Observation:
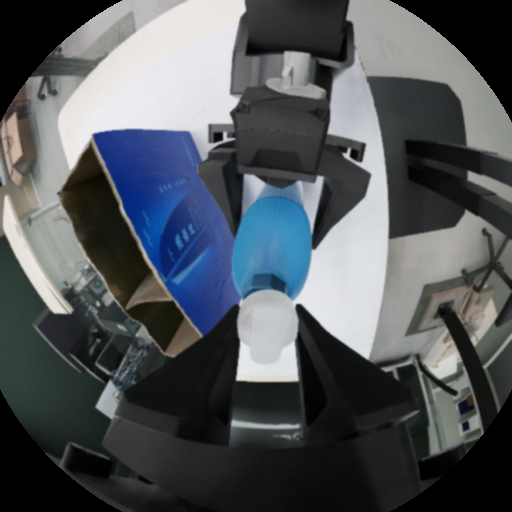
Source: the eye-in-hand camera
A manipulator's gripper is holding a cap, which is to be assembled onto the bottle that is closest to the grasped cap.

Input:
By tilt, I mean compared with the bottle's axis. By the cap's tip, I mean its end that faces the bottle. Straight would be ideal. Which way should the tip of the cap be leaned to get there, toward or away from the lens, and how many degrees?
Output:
Toward the lens, 15°
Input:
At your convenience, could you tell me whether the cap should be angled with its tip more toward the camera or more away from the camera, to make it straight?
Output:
Toward
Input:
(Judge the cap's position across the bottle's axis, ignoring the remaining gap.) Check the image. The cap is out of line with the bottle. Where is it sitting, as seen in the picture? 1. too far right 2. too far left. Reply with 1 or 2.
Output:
1
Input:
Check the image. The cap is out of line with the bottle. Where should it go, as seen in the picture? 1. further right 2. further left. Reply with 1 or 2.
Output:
2
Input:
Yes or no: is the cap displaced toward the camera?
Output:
No
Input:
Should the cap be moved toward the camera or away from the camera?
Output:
toward the camera
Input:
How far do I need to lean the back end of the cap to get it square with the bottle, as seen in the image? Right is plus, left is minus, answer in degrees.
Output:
-5°
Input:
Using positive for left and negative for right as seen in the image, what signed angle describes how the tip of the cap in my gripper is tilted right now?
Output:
5°
